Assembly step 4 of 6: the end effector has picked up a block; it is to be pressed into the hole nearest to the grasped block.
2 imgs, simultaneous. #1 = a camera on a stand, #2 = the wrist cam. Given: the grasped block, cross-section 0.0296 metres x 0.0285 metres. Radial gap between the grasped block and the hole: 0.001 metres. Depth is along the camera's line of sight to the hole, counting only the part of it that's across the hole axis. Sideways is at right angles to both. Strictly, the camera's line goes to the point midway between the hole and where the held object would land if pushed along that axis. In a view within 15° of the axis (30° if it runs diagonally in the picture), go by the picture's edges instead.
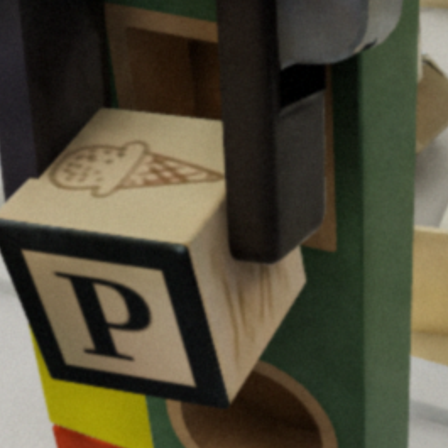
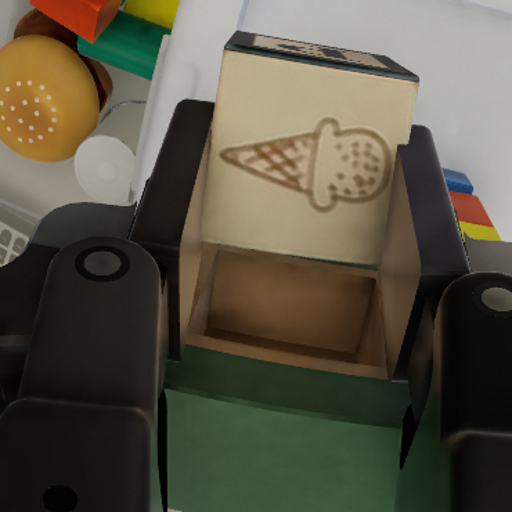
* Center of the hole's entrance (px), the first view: [224, 132]
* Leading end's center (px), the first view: [207, 196]
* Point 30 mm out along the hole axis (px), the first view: [130, 223]
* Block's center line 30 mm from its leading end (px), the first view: [112, 315]
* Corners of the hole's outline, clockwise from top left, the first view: [124, 25], [311, 60], [317, 232], [148, 196]
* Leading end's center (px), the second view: [288, 225]
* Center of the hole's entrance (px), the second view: [292, 304]
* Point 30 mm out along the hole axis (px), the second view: [324, 146]
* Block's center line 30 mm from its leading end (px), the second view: [318, 56]
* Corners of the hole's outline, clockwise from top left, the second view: [217, 249], [377, 278], [386, 367], [185, 332]
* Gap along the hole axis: 13.2 mm
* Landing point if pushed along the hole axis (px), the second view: [276, 290]
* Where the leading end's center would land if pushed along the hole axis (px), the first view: [244, 157]
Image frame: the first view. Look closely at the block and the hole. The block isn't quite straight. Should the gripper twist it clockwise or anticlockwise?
clockwise
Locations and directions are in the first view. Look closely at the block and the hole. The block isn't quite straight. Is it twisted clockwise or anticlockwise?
anticlockwise
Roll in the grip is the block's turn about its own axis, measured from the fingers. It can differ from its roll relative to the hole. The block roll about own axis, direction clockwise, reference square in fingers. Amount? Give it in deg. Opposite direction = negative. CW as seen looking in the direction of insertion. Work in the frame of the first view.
-1
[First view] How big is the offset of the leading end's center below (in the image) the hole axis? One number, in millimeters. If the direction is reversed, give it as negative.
+5.0
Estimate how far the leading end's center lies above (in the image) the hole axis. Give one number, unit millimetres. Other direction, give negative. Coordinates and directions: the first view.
-5.0
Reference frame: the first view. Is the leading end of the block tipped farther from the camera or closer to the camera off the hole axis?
Closer
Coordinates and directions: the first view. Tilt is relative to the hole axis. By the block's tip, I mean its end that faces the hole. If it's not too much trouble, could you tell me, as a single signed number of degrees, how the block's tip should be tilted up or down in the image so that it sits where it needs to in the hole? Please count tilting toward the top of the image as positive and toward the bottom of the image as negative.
-4°
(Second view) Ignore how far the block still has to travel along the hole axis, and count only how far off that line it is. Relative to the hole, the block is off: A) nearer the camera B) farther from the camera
B
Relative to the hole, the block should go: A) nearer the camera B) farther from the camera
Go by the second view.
A
